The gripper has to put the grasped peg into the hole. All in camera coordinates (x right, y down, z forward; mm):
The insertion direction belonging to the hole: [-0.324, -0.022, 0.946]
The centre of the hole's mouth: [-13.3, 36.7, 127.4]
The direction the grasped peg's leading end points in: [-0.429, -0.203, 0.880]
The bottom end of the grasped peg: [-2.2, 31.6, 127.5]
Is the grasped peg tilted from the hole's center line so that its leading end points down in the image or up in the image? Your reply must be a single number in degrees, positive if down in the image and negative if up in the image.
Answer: -11
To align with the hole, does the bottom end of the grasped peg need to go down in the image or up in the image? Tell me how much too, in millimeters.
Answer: 5.2 mm down
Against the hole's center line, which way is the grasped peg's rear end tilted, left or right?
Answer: right
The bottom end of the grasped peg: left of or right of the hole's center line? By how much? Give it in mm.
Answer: 10.6 mm right
